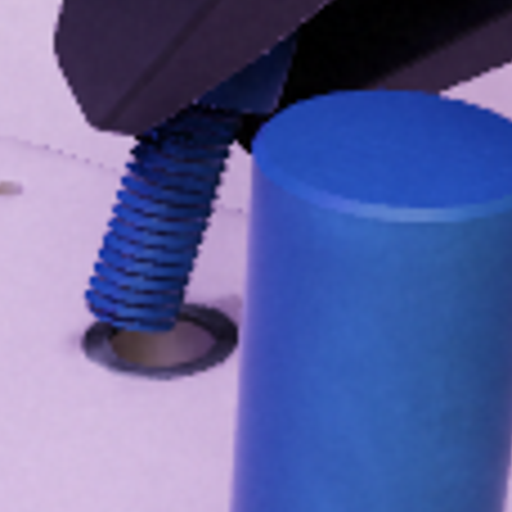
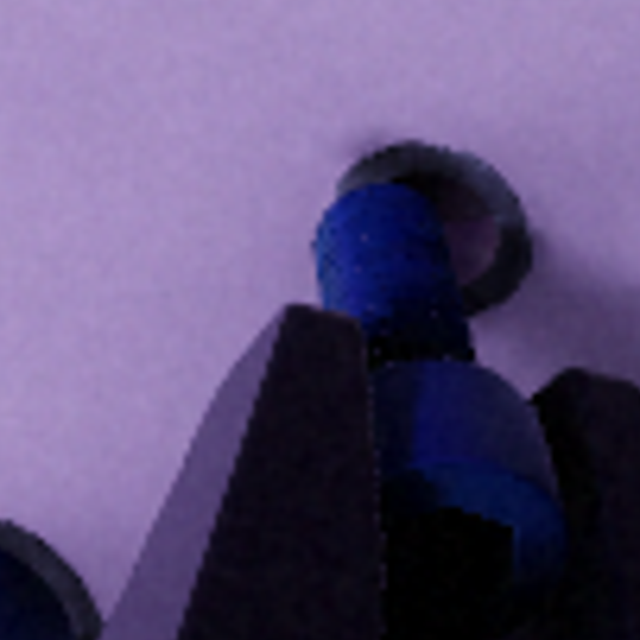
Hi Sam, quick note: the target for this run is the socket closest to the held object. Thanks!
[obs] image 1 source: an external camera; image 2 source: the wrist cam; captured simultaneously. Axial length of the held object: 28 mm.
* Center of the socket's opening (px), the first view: [162, 338]
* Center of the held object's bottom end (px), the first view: [129, 313]
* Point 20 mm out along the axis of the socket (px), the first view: [172, 128]
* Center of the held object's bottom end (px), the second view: [377, 233]
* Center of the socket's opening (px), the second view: [428, 235]
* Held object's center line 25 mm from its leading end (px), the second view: [434, 516]
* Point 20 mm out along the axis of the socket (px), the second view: [367, 410]
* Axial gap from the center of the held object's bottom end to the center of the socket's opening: 3.3 mm
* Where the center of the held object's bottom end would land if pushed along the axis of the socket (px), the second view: [387, 208]
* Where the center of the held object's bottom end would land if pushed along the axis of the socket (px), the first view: [128, 347]
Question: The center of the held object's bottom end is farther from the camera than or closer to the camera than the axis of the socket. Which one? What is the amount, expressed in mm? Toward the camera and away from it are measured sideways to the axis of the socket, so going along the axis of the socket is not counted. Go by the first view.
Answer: Closer, 1.3 mm
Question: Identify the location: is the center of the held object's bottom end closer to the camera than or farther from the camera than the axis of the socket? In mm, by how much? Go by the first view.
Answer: Closer, 1.3 mm
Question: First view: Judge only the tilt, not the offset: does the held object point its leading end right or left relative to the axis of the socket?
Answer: Left
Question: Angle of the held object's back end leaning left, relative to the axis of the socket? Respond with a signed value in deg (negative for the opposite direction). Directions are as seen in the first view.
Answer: -14
